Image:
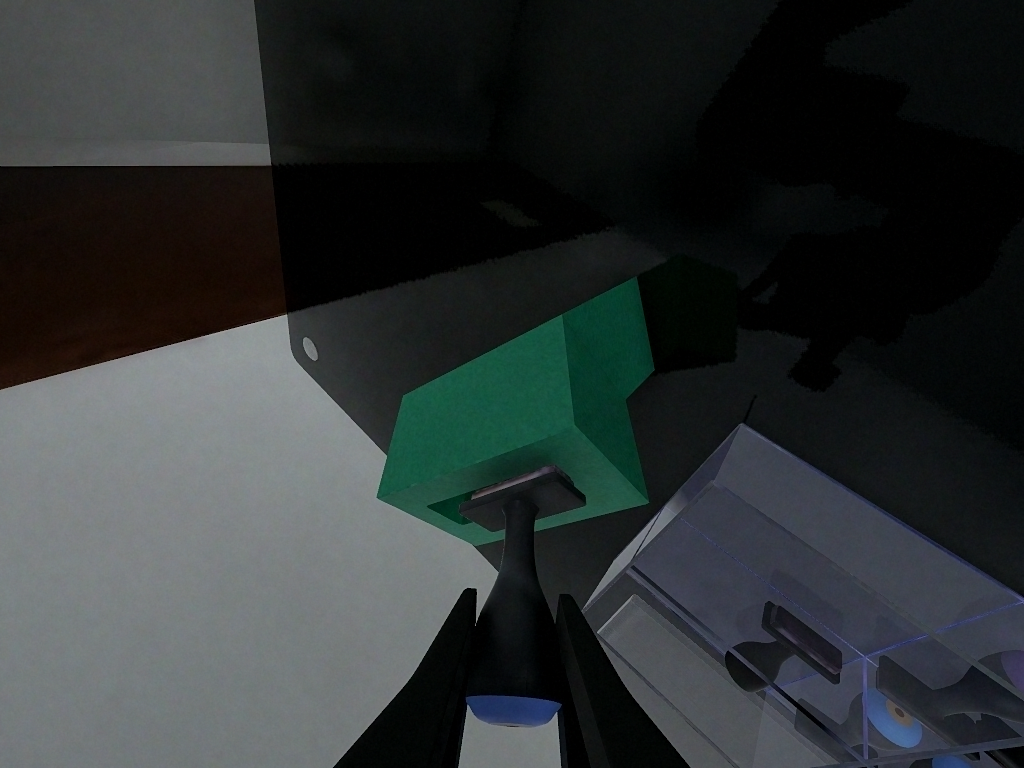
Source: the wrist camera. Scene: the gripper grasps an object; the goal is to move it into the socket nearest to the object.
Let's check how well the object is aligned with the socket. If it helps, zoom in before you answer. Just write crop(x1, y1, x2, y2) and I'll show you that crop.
crop(280, 230, 780, 730)
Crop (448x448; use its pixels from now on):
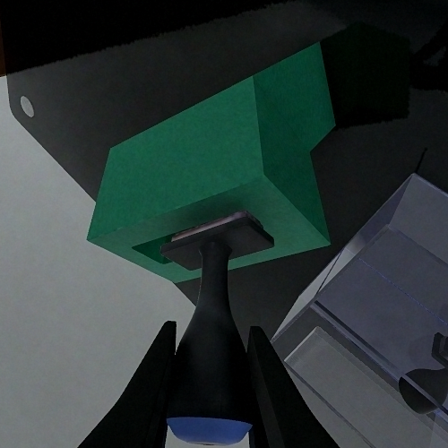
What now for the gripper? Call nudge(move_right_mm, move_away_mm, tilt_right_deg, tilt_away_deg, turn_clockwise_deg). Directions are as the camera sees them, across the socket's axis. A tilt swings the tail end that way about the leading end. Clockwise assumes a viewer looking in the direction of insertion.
nudge(-12.9, 27.0, 2, 2, 3)
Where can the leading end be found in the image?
(216, 229)
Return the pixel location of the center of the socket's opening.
(183, 245)
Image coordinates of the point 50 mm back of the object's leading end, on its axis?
(209, 393)
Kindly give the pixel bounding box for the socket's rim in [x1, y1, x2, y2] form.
[129, 221, 239, 264]
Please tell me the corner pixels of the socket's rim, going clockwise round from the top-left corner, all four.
(129, 247), (209, 221), (239, 243), (162, 264)
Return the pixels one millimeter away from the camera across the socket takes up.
1.0
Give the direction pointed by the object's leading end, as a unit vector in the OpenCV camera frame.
[0.05, -0.71, 0.70]
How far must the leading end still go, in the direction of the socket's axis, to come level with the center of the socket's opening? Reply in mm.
5.6 mm
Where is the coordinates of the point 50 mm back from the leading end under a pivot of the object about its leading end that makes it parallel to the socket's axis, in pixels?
(216, 395)
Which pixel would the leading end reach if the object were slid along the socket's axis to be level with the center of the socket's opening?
(216, 215)
